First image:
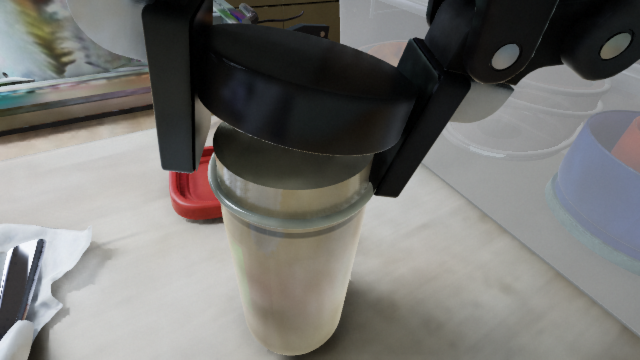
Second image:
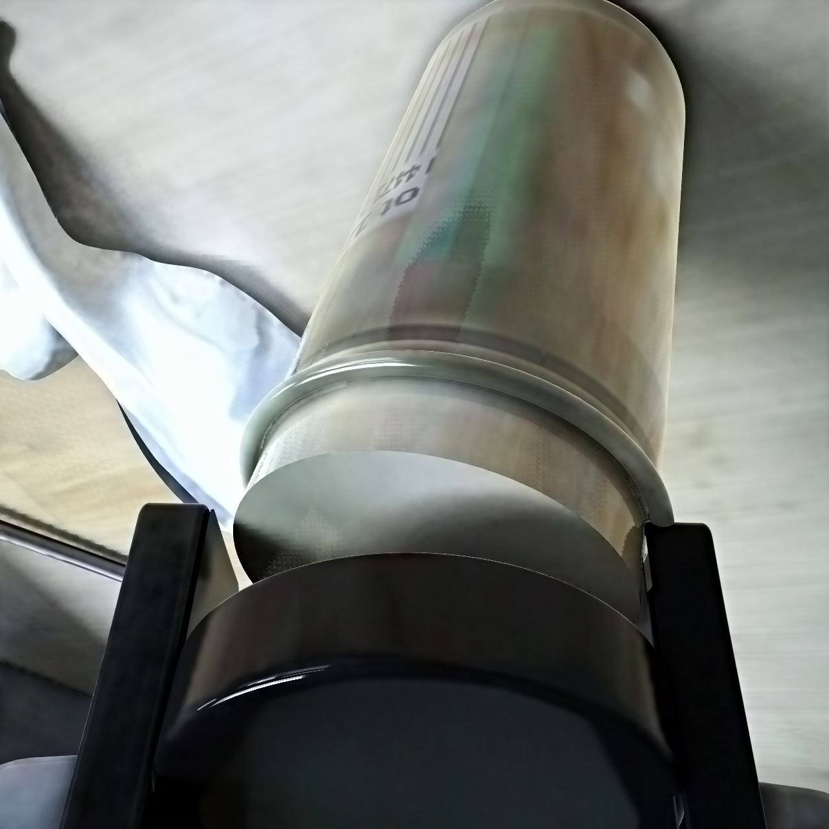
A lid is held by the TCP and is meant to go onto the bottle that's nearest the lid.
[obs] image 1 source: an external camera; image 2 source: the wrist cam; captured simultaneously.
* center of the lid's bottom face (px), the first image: [304, 102]
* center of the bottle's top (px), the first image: [295, 135]
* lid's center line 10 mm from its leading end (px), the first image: [313, 61]
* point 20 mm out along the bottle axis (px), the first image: [296, 64]
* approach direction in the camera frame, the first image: [-0.06, 0.75, 0.66]
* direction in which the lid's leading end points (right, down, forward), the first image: [-0.24, 0.80, 0.55]
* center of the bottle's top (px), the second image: [429, 587]
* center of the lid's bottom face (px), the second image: [420, 706]
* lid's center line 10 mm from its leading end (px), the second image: [416, 802]
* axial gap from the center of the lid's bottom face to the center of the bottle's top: 0.0120 m
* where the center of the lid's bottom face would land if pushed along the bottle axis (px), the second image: [444, 606]
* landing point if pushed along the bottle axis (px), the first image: [302, 142]

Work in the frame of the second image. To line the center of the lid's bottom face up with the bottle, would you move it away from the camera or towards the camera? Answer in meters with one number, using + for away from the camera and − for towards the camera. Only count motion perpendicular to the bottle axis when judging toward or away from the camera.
-0.0032

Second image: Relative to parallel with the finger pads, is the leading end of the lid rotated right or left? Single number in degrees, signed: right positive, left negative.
0

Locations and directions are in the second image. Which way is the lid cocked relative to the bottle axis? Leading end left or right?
left

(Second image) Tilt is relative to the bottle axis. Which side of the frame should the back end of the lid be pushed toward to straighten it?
Left

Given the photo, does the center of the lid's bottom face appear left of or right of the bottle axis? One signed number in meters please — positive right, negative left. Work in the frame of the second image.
0.0021

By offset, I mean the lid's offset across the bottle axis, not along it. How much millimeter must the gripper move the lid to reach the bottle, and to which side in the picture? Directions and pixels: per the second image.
2.1 mm to the left

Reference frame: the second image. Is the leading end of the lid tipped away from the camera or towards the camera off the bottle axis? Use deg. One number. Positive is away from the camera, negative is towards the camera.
7

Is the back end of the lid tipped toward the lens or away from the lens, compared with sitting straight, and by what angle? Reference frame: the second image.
Toward the lens, 7°
